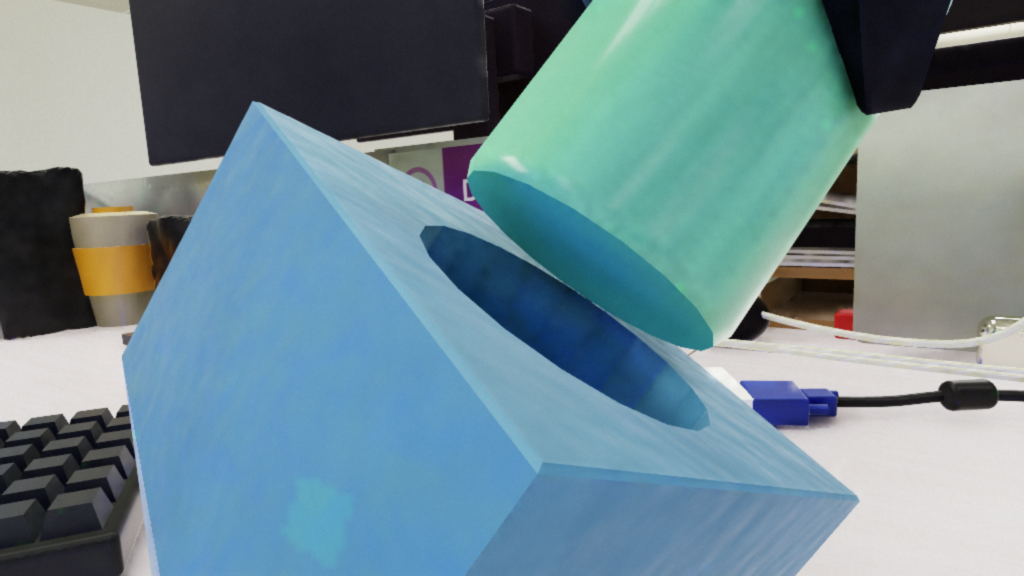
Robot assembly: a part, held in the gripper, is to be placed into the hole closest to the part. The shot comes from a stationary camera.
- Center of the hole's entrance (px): (566, 317)
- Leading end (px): (584, 265)
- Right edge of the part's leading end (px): (710, 353)
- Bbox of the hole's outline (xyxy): [422, 225, 708, 431]
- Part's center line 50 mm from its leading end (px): (758, 22)
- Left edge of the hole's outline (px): (429, 224)
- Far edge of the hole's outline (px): (580, 294)
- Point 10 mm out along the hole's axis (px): (602, 265)
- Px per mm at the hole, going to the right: 6.3
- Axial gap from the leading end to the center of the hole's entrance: 8.7 mm
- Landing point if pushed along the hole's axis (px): (553, 310)
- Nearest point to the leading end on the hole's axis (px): (597, 272)

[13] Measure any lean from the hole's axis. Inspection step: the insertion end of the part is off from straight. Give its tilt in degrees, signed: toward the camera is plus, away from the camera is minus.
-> 20°

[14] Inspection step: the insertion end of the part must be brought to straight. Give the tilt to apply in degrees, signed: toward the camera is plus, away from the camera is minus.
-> -20°

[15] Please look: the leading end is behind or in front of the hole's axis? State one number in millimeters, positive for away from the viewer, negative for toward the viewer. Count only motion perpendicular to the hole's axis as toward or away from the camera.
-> -1.2

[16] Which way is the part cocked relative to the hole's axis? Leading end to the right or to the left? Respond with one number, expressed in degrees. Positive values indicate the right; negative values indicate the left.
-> -1

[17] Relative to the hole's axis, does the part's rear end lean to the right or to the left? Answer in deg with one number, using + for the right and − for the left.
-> 1
